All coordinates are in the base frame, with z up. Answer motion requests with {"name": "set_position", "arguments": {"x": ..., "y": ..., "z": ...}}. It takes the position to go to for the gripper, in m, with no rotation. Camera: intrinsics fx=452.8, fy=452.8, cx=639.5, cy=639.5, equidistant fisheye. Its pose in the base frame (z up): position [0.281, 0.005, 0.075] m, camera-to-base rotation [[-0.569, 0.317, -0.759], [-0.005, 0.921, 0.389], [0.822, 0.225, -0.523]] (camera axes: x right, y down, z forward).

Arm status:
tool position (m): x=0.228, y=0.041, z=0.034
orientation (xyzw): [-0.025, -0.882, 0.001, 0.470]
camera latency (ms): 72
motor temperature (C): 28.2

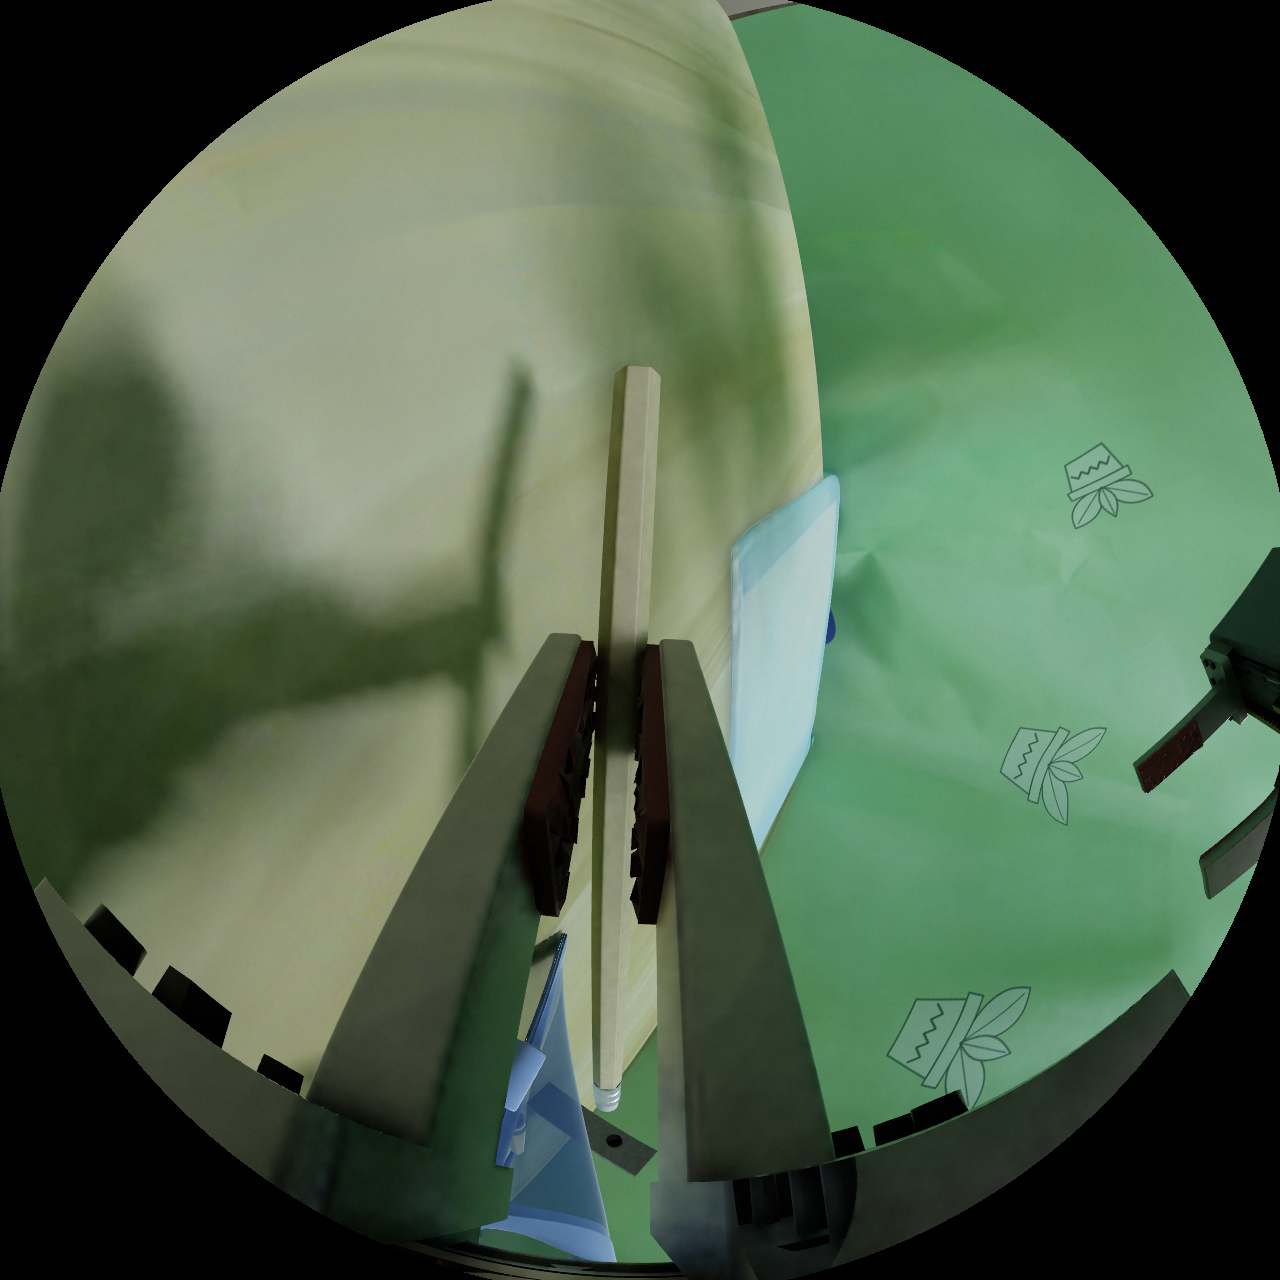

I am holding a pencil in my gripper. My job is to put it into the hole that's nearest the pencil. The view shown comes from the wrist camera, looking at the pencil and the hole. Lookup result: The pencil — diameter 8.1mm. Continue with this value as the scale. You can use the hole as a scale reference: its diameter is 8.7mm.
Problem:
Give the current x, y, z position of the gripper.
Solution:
x=0.228, y=0.041, z=0.034
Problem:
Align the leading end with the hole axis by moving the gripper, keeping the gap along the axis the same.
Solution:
{"name": "set_position", "arguments": {"x": 0.227, "y": 0.041, "z": 0.034}}
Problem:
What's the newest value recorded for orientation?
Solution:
[-0.025, -0.882, 0.001, 0.470]
